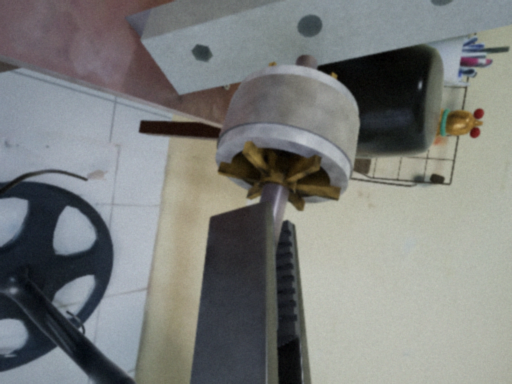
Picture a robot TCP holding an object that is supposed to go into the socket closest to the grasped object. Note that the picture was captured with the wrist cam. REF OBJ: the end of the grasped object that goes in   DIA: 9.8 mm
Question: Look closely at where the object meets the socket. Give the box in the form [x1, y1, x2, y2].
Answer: [230, 0, 380, 150]
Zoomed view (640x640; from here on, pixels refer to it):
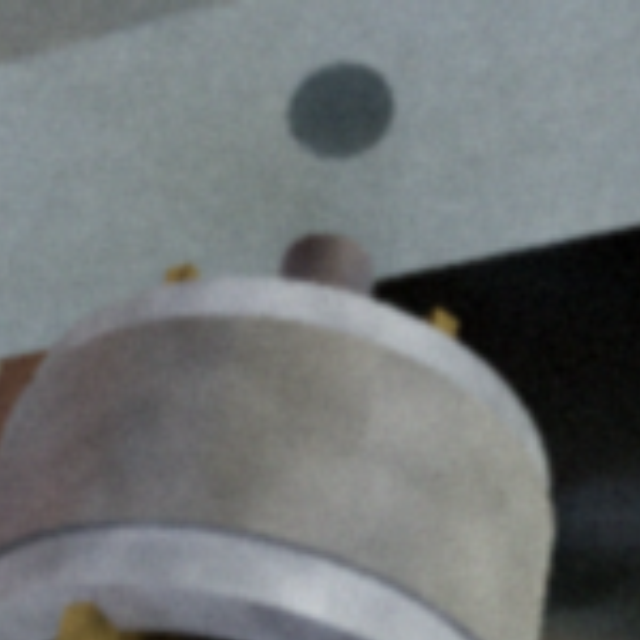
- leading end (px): [327, 270]
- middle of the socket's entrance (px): [340, 112]
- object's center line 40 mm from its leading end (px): [250, 589]
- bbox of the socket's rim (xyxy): [288, 62, 393, 159]
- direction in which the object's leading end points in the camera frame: [0.24, -0.89, 0.38]
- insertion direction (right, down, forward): [0.07, -0.88, 0.47]
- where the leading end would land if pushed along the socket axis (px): [325, 44]
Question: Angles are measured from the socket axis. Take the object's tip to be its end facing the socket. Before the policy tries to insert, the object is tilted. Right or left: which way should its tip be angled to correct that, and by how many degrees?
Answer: Left, 11 degrees
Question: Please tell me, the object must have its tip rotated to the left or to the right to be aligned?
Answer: To the left.
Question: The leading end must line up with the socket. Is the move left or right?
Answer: right
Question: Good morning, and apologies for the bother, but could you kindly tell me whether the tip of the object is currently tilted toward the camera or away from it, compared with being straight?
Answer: Toward
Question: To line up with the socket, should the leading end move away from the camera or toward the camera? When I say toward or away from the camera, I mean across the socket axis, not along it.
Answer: away
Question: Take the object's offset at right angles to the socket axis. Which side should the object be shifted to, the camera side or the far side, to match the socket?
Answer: The far side, 8.9 mm.
